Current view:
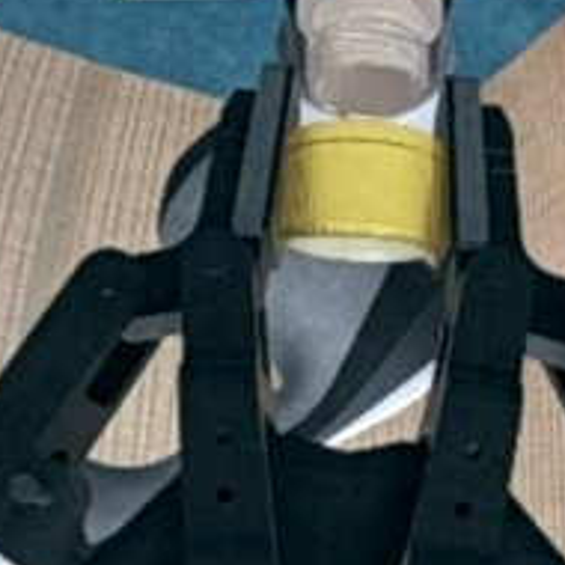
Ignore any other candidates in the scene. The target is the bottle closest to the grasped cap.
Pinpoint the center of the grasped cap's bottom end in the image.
(365, 144)
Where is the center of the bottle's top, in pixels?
(366, 92)
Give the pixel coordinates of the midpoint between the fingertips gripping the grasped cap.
(367, 119)
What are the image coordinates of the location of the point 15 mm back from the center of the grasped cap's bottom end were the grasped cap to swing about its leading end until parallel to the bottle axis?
(363, 214)
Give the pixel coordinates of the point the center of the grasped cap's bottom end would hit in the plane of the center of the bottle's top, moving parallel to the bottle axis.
(367, 86)
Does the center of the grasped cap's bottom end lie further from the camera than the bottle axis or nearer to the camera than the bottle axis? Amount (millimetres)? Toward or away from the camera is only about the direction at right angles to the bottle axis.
3 mm nearer
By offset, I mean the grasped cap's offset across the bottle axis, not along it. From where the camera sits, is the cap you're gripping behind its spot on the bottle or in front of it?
In front
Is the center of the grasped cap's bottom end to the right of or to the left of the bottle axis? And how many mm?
0 mm
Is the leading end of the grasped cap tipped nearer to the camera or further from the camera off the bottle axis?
nearer
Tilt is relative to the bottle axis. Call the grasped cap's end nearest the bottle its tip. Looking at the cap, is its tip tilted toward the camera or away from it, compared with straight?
toward
